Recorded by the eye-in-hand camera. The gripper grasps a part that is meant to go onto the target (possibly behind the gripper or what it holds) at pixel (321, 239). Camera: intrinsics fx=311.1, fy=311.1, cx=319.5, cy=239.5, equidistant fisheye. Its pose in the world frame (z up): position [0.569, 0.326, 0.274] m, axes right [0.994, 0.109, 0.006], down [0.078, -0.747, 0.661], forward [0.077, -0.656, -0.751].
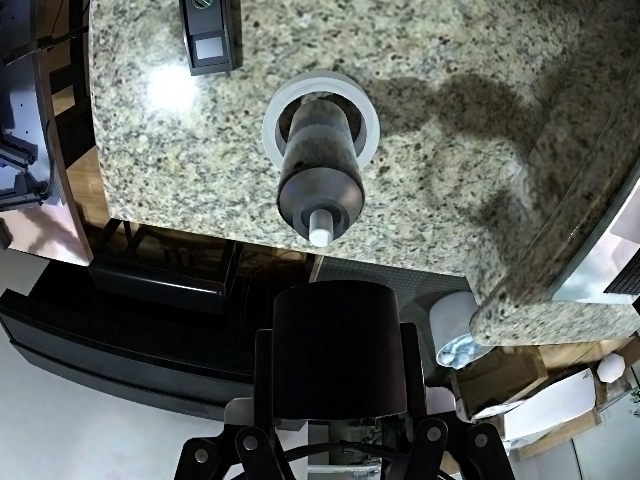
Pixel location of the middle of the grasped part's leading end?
(335,302)
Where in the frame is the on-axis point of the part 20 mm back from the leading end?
(337,349)
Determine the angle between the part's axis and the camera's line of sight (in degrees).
72.0
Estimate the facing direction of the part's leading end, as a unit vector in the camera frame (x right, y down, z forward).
[-0.02, -0.87, 0.49]
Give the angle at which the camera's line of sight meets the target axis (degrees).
41.2
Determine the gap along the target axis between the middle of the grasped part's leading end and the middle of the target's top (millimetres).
36
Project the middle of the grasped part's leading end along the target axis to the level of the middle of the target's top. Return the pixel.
(332,244)
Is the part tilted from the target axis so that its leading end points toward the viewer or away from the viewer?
toward
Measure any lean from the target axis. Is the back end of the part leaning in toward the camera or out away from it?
away
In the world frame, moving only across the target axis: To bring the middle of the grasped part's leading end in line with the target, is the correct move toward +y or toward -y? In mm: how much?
3 mm +y
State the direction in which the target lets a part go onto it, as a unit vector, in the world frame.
[0.00, 0.00, -1.00]
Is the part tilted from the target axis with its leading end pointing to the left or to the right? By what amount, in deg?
0.2° left
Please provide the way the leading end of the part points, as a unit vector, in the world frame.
[-0.05, 0.32, -0.95]
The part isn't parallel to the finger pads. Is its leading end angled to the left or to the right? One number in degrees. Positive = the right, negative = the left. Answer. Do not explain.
+0.6
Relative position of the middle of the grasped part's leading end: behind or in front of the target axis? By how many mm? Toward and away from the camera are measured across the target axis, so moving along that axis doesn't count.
4 mm behind
